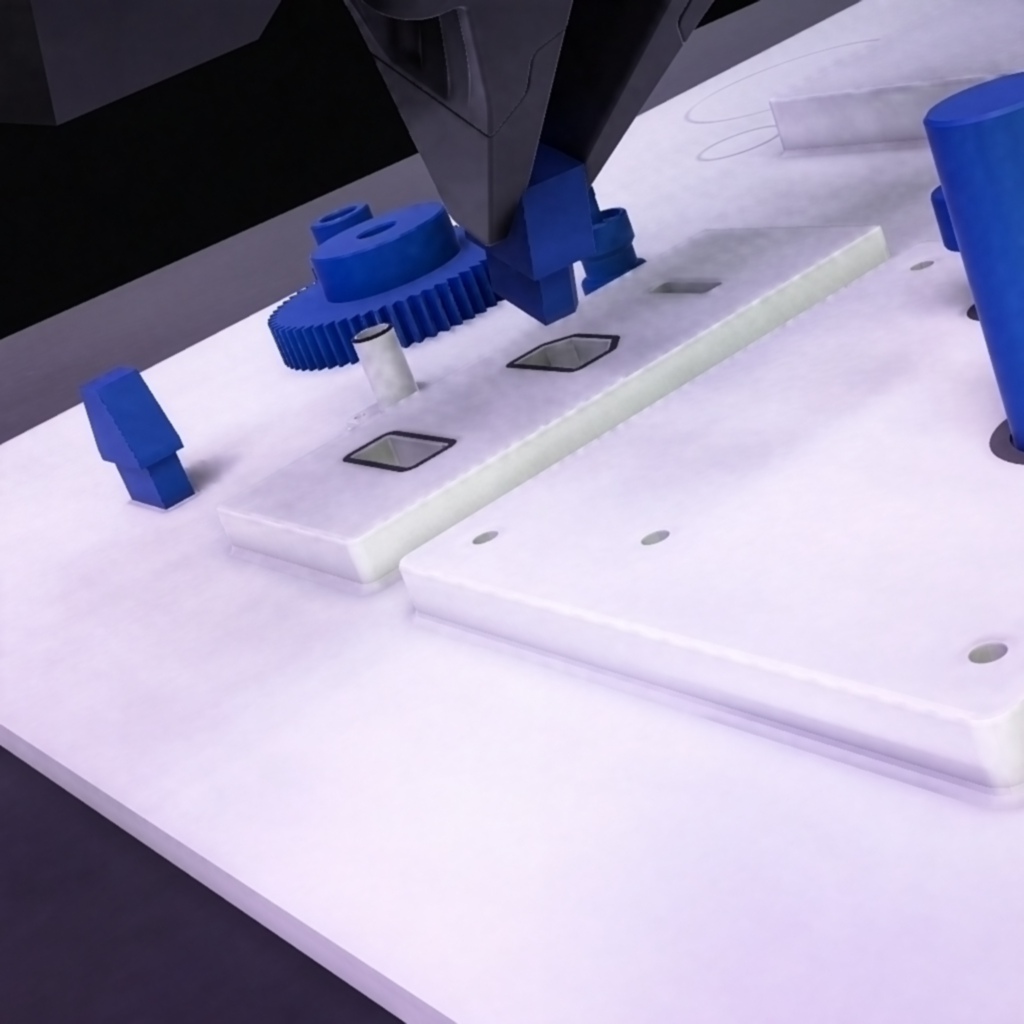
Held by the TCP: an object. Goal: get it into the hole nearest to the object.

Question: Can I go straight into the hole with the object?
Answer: No. Swing the object's back end 10° left and 16° farther from the camera, pivoting on its leading end. Shift the object 0.002 m right and 0.005 m farther from the camera. Then push it straight in.
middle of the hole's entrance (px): (568,351)
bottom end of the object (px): (538,299)
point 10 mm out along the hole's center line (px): (548,299)
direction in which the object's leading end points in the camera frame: [0.14, 0.80, 0.59]
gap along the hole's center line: 0.012 m
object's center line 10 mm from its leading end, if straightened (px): (517,244)
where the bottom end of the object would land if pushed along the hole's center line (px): (562,363)
